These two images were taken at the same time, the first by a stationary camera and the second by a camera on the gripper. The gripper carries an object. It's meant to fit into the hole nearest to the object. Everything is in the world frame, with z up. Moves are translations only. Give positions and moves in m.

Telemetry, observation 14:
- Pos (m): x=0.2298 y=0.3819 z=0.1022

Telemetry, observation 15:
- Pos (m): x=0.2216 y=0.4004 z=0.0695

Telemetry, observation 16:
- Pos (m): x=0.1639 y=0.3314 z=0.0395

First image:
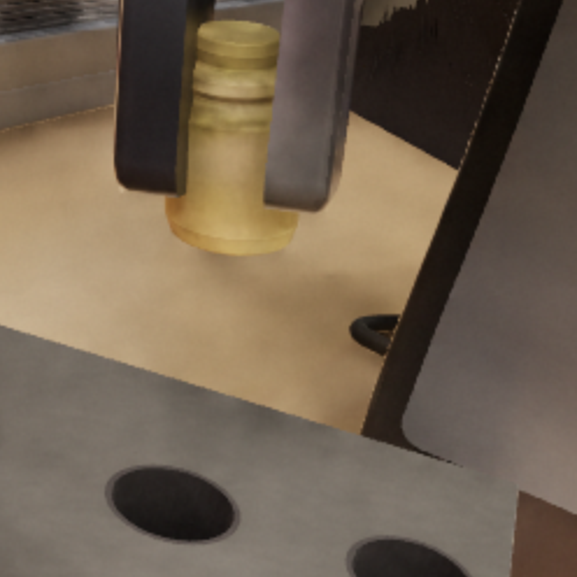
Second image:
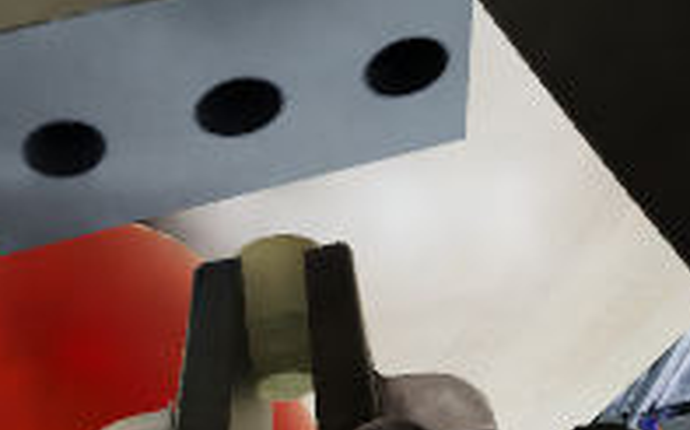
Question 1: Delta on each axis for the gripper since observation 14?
x=-0.0659 y=-0.0505 z=-0.0627
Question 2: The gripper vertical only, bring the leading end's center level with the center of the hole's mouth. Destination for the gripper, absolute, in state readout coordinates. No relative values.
x=0.1639 y=0.3314 z=0.0039
